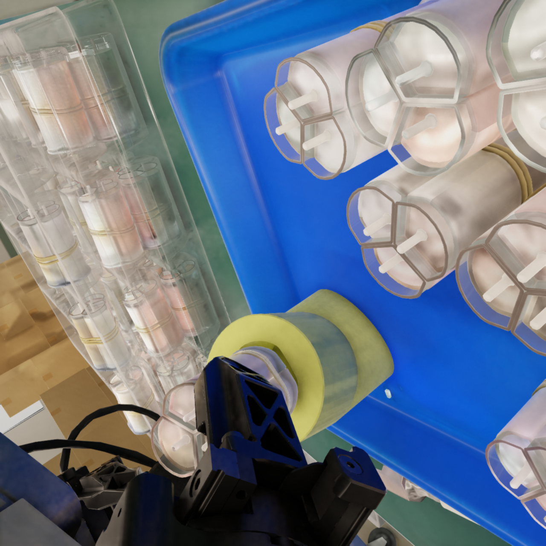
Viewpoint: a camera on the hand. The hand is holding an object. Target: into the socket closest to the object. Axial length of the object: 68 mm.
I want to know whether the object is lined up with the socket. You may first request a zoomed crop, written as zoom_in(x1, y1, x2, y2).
zoom_in(20, 236, 330, 546)
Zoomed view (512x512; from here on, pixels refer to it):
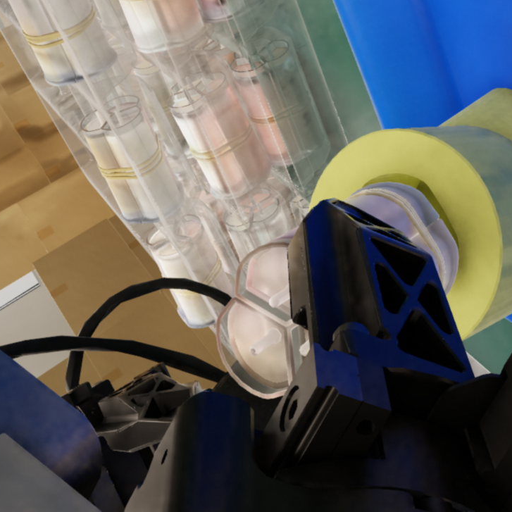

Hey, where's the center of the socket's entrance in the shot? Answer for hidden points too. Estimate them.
(397,241)

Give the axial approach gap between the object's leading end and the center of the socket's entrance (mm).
10.0

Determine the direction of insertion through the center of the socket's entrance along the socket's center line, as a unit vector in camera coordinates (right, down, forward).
[0.48, 0.04, 0.88]

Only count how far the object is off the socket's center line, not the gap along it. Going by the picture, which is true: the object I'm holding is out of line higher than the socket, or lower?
lower

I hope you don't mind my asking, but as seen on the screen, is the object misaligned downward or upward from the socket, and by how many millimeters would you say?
Downward, 2.0 mm

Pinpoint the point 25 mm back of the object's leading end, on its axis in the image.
(357,275)

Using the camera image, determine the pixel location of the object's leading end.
(391,251)

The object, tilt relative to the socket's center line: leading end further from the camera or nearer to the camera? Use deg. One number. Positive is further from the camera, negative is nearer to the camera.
8

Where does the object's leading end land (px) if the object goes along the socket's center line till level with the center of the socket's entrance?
(409,245)

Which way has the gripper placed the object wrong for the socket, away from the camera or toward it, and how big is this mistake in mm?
Toward the camera, 3.5 mm.

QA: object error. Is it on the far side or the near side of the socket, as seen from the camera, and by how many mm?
Near side, 3.5 mm

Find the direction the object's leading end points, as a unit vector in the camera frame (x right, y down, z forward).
[0.31, -0.04, 0.95]

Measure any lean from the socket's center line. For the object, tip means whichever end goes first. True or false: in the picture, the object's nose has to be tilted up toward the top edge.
False

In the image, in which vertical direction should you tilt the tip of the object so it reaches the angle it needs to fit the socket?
Down

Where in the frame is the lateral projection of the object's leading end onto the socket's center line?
(379,246)

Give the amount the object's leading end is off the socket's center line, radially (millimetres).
4.1
